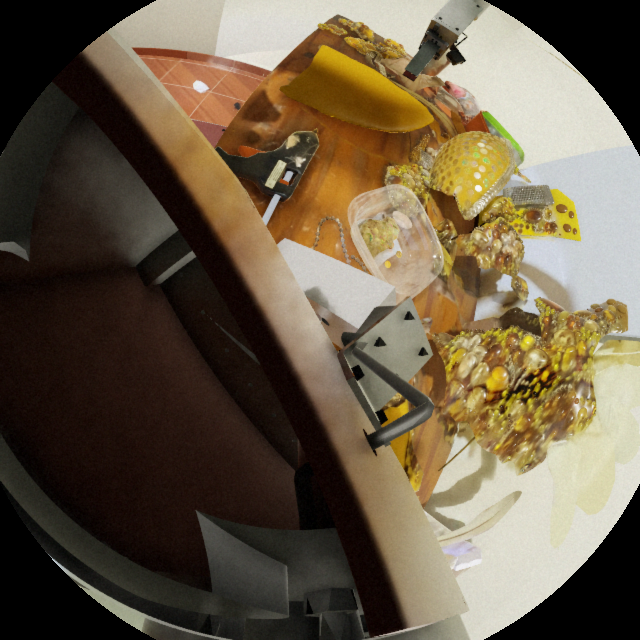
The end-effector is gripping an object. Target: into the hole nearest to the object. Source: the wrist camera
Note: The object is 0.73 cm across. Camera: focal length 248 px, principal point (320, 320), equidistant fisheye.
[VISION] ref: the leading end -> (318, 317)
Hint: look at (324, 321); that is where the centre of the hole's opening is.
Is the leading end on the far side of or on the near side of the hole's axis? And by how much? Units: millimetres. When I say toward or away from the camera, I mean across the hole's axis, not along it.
Unclear from this view: probably between 6 mm to the near side and 7 mm to the far side. I'd look again from closer, or from another side.
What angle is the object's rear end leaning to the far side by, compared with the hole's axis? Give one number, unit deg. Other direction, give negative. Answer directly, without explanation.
-13
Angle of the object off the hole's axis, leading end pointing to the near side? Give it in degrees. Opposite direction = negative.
-13
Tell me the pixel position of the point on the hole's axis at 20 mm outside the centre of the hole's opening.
(306, 340)
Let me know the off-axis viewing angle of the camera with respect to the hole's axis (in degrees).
75 degrees
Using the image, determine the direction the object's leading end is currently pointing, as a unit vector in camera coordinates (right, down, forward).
[0.71, -0.53, 0.46]
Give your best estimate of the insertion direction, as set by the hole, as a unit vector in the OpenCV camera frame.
[0.67, -0.70, 0.25]
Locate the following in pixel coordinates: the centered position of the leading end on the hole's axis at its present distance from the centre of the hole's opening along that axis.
(323, 322)
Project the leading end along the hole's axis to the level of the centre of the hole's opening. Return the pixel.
(319, 316)
